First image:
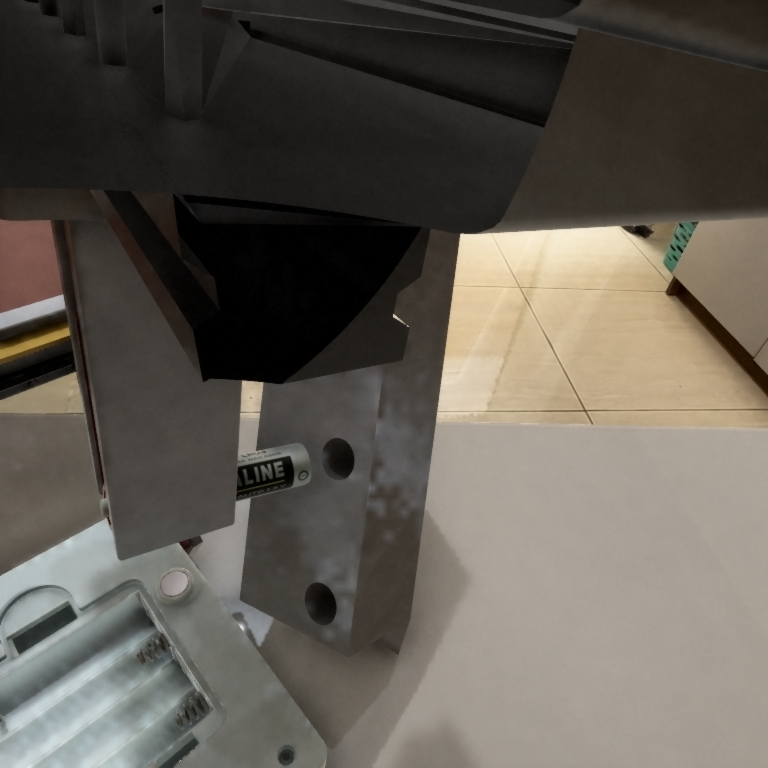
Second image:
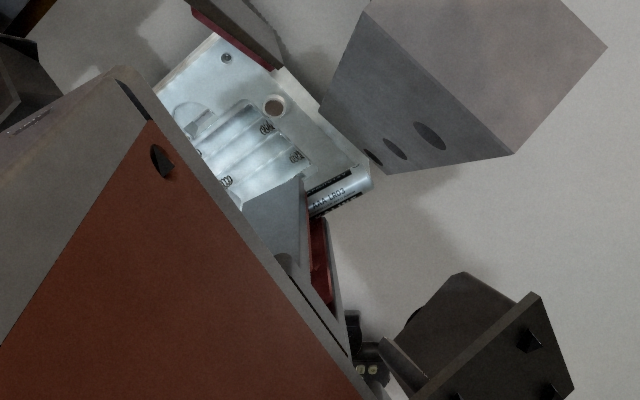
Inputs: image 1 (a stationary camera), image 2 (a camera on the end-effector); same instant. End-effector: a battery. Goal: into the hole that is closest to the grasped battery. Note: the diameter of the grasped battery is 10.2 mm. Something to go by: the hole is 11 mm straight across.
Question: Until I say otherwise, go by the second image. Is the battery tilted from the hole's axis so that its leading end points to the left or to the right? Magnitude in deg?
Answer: 21 degrees right

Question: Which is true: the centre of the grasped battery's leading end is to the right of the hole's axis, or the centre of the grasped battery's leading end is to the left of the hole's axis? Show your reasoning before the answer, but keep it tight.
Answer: Leading end at (369, 174), hole at (394, 149)
Gap along the axis ≈ 12.3 mm
Pushed straight in, it lands at (393, 147)
Its miss has a component of 2.0 px to the left
Scale that way ≈ 2.94 px/mm
Offset = 2.0 / 2.94 = 0.7 mm
Final answer: left

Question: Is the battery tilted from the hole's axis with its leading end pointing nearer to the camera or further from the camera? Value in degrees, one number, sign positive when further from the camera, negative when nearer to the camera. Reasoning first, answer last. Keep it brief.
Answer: If it were straight, the battery would be seen about 82° from end-on
It's seen about 91° from end-on
Its tail end leans 91 - 82 = 9° further from the camera, so its leading end points nearer to the camera
Final answer: -9
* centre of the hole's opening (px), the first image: (337, 459)
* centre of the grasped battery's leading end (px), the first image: (303, 463)
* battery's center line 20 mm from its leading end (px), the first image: (222, 481)
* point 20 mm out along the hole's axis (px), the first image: (282, 467)
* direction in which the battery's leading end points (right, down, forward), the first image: [0.82, -0.12, 0.56]
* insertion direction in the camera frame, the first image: [0.56, 0.02, 0.83]
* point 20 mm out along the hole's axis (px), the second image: (355, 192)
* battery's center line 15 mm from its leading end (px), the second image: (330, 195)
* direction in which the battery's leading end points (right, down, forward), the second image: [0.88, -0.46, -0.13]
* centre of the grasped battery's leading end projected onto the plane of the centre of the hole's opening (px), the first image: (335, 458)

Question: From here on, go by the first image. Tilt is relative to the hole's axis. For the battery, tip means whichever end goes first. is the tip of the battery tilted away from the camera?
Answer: no

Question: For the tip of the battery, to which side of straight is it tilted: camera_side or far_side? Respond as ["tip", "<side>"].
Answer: ["tip", "camera_side"]
